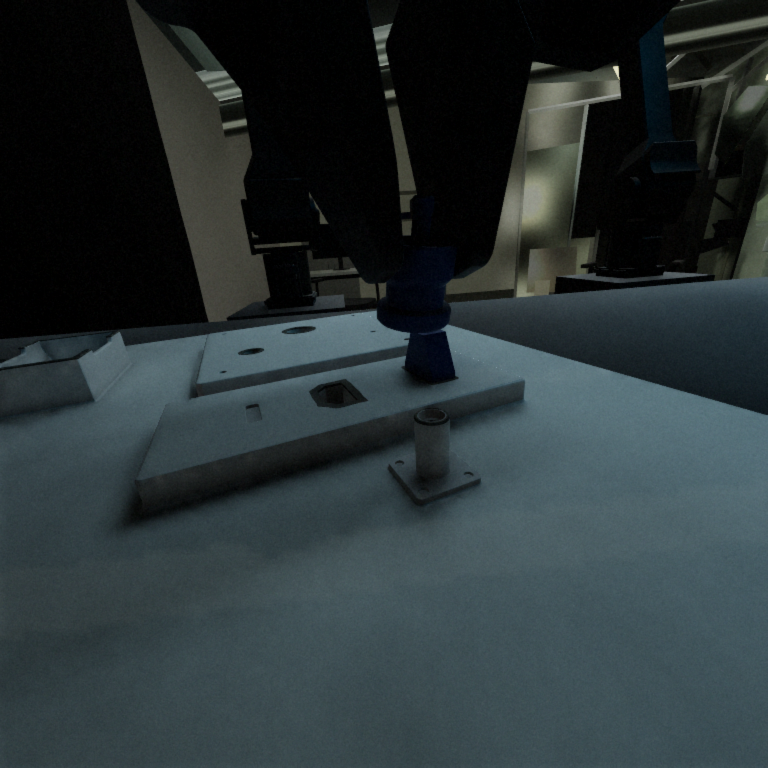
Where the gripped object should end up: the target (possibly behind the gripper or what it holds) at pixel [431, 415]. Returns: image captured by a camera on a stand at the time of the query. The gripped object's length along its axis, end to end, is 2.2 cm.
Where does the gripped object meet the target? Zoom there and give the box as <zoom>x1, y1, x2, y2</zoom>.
<zoom>150, 90, 570, 510</zoom>
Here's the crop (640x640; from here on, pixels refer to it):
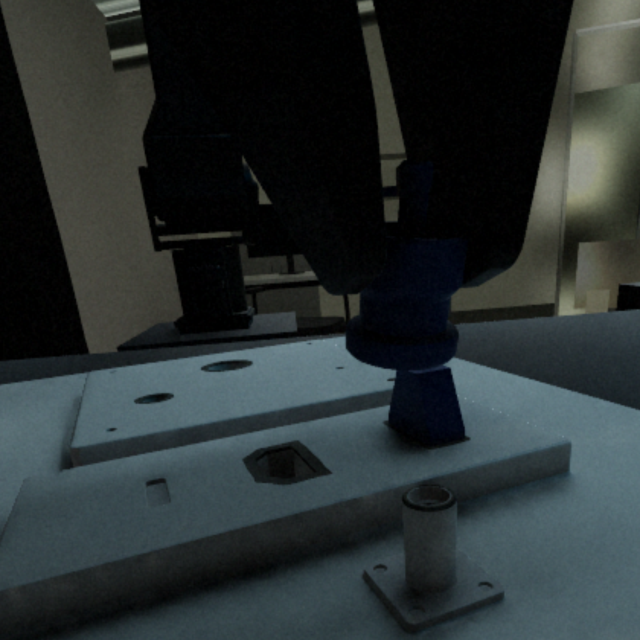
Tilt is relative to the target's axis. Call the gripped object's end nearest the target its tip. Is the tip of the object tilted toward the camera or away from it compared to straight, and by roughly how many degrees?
Away from the camera, 9°
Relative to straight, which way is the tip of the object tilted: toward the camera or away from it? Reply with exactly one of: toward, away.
away
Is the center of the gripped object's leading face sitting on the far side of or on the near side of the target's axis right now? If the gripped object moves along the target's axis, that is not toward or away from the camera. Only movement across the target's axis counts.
near side
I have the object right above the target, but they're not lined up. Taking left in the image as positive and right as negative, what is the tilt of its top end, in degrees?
-7°
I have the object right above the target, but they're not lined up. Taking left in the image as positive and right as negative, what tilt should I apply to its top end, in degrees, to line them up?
7°
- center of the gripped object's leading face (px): (400, 350)
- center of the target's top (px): (429, 495)
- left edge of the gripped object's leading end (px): (345, 346)
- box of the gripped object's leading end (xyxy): [345, 332, 455, 372]
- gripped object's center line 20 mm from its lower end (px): (415, 180)
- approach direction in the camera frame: [0.07, 0.93, 0.37]
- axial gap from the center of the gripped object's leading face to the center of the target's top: 23 mm
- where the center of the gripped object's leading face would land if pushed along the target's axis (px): (406, 506)
